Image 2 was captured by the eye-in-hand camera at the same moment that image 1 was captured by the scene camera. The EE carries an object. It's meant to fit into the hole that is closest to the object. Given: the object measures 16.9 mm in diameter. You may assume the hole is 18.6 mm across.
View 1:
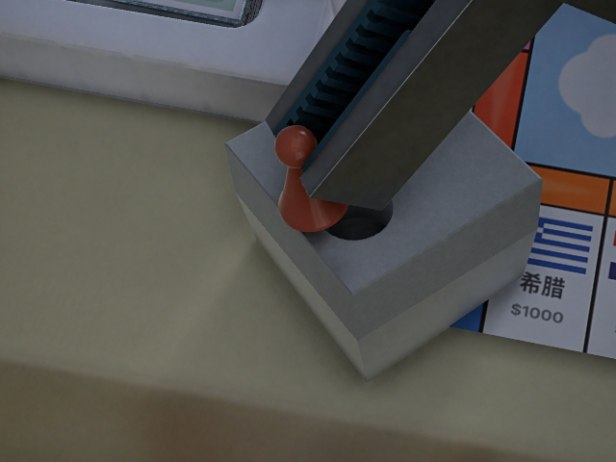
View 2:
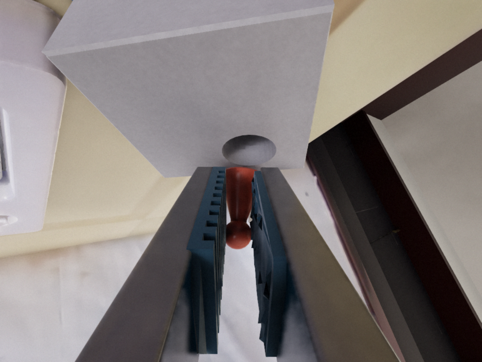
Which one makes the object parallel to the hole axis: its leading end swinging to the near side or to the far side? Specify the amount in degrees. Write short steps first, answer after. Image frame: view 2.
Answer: If it were straight, the object would be seen about 62° from end-on
It's seen about 68° from end-on
Its rear end leans 68 - 62 = 6° to the far side, so its leading end points to the near side
=> 6° to the far side
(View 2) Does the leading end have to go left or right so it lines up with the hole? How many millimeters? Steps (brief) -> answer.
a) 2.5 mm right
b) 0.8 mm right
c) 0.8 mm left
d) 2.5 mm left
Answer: Leading end at [242, 175], hole at [249, 151]
Gap along the axis ≈ 4.5 mm
Pushed straight in, it lands at [242, 165]
Its miss has a component of 6.9 px left
Scale that way ≈ 2.75 px/mm
Offset = 6.9 / 2.75 = 2.5 mm
=> a
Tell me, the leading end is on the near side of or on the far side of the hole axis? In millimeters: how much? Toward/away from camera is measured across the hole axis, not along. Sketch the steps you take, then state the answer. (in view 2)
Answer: View 2: leading end at [242, 175], hole at [249, 151]
View 1: leading end at [315, 205], hole at [354, 209]
Let g be the gap along the axis, d the offset away from view 2's camera, and s the offset to the right in view 2
s ≈ -2.5 mm
In view 2 it looks 8.8 mm out along the axis: 0.83 g + 0.56 d + 0.01 s = 8.8
In view 1 it looks -9.4 mm across the axis (right is positive): -0.92 d + 0.38 s = -9.4
Solving: g = 4.4 mm, d = 9.2 mm
=> 9.2 mm to the far side
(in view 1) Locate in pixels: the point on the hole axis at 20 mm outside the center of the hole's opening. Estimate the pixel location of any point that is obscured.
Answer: [349, 156]
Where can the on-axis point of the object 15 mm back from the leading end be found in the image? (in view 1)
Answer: [301, 165]
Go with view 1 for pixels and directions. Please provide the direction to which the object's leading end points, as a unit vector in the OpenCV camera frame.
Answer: [0.21, 0.60, 0.77]
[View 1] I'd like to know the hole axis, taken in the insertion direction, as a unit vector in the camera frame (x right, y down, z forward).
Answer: [0.09, 0.59, 0.80]
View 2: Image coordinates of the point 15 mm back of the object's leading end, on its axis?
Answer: [239, 215]
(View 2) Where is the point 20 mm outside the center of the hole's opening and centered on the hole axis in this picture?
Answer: [249, 206]
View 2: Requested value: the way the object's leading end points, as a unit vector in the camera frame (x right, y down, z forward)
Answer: [0.08, -0.93, 0.36]
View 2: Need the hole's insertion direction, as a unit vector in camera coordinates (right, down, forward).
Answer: [0.00, -0.89, 0.45]
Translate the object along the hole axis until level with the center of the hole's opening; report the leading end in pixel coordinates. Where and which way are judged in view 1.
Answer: [316, 216]
